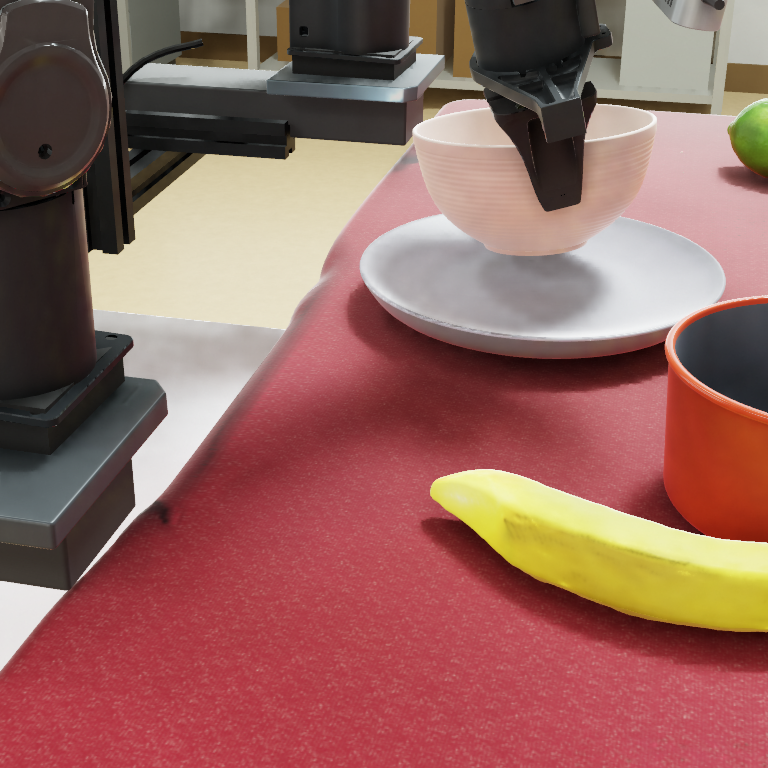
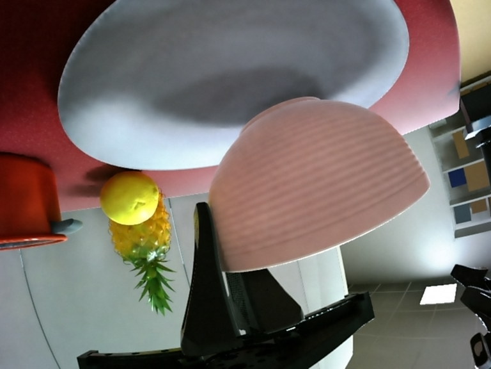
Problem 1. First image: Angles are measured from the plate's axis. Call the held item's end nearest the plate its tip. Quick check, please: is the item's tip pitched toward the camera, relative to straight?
Yes

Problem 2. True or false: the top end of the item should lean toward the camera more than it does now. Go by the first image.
True

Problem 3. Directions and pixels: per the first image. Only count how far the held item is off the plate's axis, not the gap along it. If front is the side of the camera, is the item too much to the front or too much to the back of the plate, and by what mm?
Too much to the back, 26.2 mm.

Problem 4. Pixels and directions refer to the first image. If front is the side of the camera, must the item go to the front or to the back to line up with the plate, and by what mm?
To the front, 26.2 mm.

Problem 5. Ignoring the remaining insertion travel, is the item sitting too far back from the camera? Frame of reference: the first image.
Yes.

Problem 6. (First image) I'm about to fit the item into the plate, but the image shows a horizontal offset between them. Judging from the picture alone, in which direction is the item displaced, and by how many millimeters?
Left, 3.4 mm.

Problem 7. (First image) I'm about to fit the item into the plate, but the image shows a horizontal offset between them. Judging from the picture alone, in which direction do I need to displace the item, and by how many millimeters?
Right, 3.4 mm.

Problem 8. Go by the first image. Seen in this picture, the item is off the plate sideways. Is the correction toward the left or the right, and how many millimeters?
Toward the right, 3.4 mm

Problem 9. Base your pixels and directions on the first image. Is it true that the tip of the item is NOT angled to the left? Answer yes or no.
yes

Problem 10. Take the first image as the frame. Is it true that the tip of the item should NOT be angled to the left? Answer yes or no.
no
